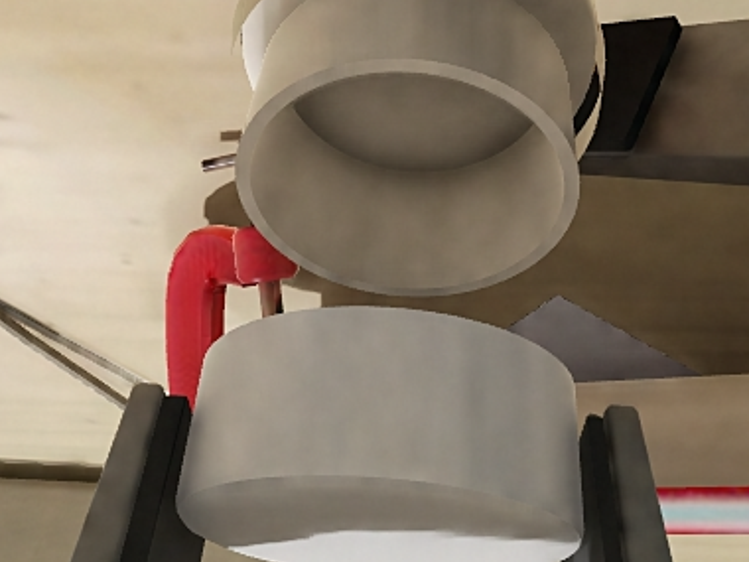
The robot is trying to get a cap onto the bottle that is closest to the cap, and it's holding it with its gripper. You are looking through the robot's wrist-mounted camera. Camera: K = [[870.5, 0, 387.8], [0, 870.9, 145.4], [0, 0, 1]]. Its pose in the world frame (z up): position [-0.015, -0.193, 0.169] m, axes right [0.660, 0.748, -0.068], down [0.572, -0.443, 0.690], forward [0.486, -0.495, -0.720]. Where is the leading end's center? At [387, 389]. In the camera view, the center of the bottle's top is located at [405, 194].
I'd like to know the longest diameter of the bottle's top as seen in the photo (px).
347 px
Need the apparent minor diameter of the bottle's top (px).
239 px
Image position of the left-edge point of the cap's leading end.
[204, 376]
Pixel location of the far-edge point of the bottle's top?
[397, 298]
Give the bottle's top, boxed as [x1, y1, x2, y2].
[233, 58, 579, 299]
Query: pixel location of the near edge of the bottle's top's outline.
[415, 57]
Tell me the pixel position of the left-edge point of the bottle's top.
[233, 181]
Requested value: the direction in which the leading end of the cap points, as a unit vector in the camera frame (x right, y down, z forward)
[0.07, -0.80, 0.60]
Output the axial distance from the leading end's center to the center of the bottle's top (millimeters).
15.1 mm
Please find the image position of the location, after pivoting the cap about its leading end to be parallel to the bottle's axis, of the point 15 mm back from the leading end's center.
[379, 492]
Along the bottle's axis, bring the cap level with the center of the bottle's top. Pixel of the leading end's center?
[394, 303]
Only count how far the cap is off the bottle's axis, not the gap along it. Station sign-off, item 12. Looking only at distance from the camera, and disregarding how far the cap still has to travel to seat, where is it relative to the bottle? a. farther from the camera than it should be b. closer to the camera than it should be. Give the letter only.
a
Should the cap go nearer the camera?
Yes
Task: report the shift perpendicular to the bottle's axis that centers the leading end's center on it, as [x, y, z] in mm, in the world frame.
[-17.5, 17.3, 0.0]
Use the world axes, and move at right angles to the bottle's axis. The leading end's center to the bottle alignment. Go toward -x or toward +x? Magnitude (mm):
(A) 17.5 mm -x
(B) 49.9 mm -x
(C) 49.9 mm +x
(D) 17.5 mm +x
A
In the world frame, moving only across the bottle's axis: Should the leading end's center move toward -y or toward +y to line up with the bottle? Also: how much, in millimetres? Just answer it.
+y, 17.3 mm
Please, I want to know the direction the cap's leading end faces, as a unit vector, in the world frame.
[-0.12, 0.11, -0.99]
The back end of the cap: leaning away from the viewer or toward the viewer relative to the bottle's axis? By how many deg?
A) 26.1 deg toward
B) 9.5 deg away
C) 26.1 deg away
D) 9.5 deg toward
B
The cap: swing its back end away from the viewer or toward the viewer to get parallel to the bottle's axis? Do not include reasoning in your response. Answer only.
Toward
